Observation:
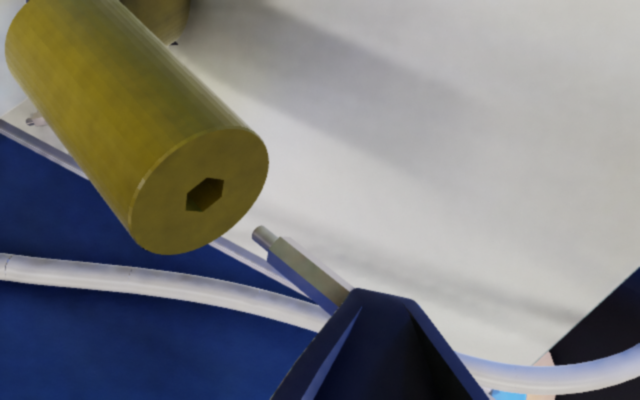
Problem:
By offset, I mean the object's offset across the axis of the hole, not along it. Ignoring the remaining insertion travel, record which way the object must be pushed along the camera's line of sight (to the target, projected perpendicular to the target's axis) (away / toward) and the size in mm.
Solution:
Away, 2.0 mm

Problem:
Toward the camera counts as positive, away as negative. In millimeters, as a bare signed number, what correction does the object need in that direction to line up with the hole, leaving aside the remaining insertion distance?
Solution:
-2.0

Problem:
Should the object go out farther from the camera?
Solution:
Yes

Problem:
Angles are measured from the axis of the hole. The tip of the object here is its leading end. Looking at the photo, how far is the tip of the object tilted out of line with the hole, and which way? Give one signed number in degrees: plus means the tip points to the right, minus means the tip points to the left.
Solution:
-7°

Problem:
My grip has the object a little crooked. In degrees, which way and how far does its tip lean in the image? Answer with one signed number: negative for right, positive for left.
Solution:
7°

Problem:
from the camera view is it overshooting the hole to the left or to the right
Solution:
to the right

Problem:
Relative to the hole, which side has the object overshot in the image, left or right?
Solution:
Right

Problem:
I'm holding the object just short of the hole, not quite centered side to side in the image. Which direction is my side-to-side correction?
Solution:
Leftward.
